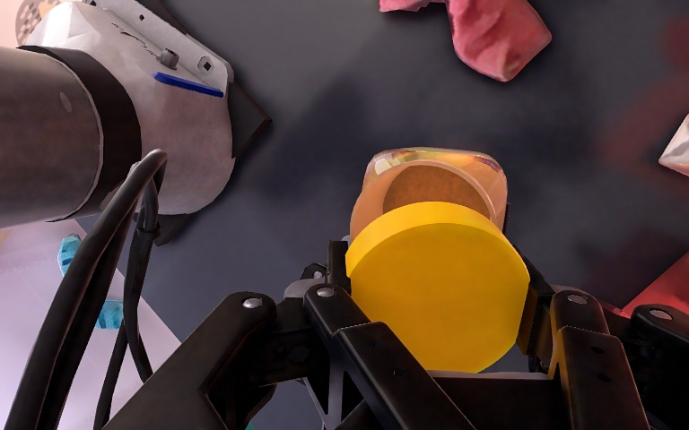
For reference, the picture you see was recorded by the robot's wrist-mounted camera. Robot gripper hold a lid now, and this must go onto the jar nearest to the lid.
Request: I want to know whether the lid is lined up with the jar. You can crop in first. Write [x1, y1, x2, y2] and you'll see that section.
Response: [280, 80, 630, 430]
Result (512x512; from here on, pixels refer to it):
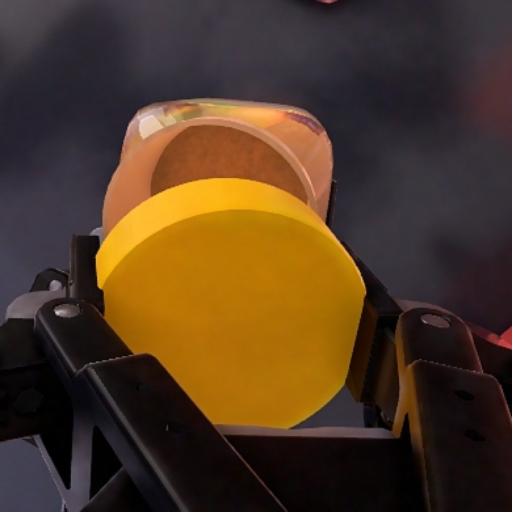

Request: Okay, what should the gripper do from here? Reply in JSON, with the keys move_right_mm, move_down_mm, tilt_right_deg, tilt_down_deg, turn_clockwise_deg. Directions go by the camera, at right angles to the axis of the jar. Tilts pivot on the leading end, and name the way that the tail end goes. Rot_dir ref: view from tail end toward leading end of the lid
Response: {"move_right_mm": -4.4, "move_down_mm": -13.4, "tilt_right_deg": -17, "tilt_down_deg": -14, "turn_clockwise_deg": 0}

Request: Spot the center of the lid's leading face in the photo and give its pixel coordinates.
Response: (215, 297)

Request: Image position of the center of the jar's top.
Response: (205, 226)

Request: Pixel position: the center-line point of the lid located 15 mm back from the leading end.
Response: (227, 335)

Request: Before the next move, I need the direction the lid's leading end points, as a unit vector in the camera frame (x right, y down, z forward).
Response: [-0.01, -0.39, 0.92]

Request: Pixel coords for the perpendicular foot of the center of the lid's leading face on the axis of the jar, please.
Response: (197, 239)

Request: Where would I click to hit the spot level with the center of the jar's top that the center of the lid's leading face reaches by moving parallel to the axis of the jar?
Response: (222, 279)
